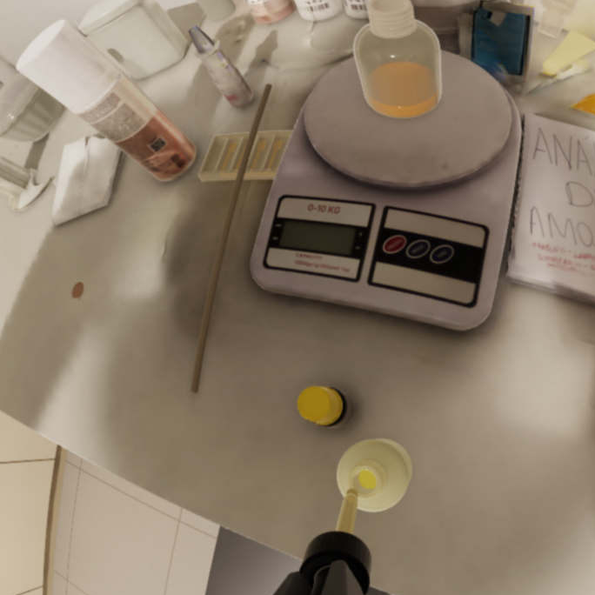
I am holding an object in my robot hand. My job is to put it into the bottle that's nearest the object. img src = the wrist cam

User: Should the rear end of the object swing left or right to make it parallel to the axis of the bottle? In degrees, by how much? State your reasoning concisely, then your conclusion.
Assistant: Leading end at [352, 492]
50 mm back along its center line: [341, 543]
If it were straight, that would be at [326, 510]
The difference has a component of 14.1 px right
At about 2.67 px/mm, that's 14.1 / 2.67 = 5.3 mm
Its rear end leans asin(5.3 / 50) = 6° that way, so its leading end points left
Answer: 6° left
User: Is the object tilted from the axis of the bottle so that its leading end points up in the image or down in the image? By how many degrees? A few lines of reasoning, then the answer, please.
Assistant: Leading end at [352, 492]
50 mm back along its center line: [341, 543]
If it were straight, that would be at [326, 510]
The difference has a component of 33.6 px down in the image
At about 2.65 px/mm, that's 33.6 / 2.65 = 12.7 mm
Its rear end leans asin(12.7 / 50) = 15° that way, so its leading end points up in the image
Answer: 15° up
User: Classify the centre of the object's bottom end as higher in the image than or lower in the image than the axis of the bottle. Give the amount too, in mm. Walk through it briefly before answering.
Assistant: Leading end at [352, 492], bottle at [364, 481]
Gap along the axis ≈ 2.7 mm
Pushed straight in, it lands at [353, 491]
Its miss has a component of 9.9 px down in the image
Scale that way ≈ 2.05 px/mm
Offset = 9.9 / 2.05 = 4.8 mm
Answer: 4.8 mm lower
